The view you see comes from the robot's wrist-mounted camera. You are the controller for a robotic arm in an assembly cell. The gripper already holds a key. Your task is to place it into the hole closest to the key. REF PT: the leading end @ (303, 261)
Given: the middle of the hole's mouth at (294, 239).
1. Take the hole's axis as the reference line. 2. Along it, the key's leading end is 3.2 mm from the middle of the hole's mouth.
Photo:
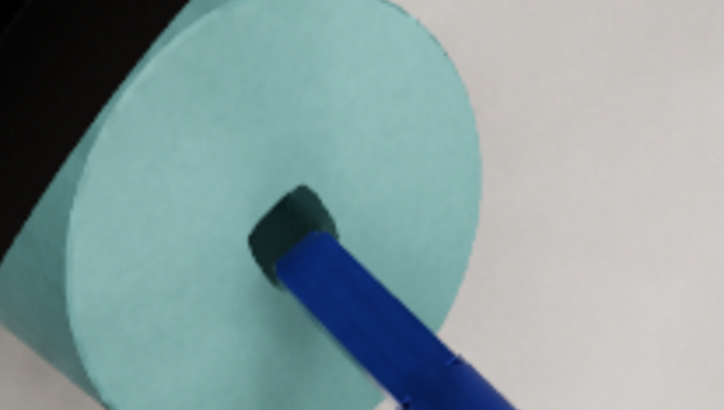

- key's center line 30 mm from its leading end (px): (443, 400)
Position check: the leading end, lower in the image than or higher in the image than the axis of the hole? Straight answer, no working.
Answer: lower
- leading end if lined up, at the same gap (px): (309, 246)
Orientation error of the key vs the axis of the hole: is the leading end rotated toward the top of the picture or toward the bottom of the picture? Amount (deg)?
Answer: up, 11.4°
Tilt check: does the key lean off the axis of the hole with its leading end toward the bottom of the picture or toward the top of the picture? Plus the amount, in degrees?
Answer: up, 11.4°
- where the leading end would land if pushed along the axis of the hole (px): (288, 253)
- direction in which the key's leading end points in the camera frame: [-0.50, -0.55, 0.67]
